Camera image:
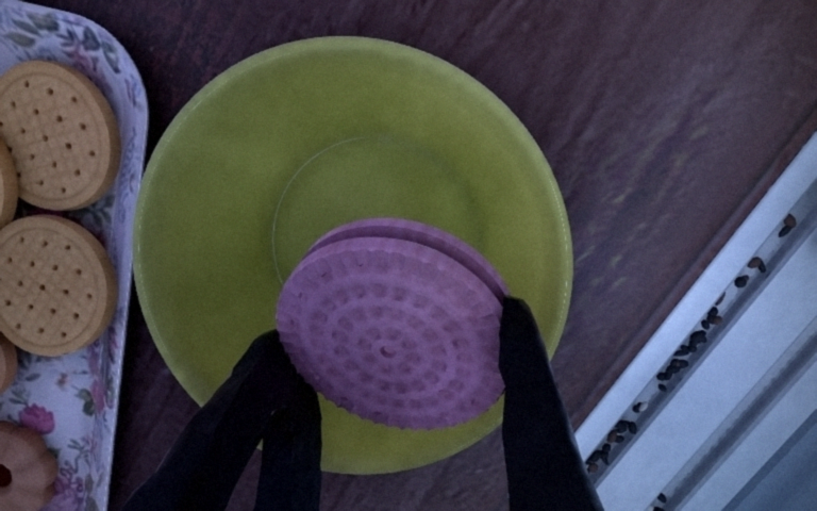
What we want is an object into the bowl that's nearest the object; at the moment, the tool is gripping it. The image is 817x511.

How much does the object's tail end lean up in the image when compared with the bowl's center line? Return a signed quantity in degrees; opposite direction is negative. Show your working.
Leading end at (402, 313)
10 mm back along its center line: (390, 346)
If it were straight, that would be at (396, 330)
The difference has a component of 18.4 px down in the image
At about 4.9 px/mm, that's 18.4 / 4.9 = 3.8 mm
Its tail end leans asin(3.8 / 10) = 22° that way, so its leading end points up in the image
Answer: -22
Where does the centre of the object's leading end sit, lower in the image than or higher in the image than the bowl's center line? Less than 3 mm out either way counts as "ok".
ok
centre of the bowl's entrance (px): (342, 275)
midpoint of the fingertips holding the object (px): (397, 326)
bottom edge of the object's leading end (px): (412, 390)
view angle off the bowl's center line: 19 degrees
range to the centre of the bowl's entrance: 13.3 cm
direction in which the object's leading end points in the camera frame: [0.23, -0.55, 0.80]
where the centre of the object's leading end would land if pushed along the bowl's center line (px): (413, 284)
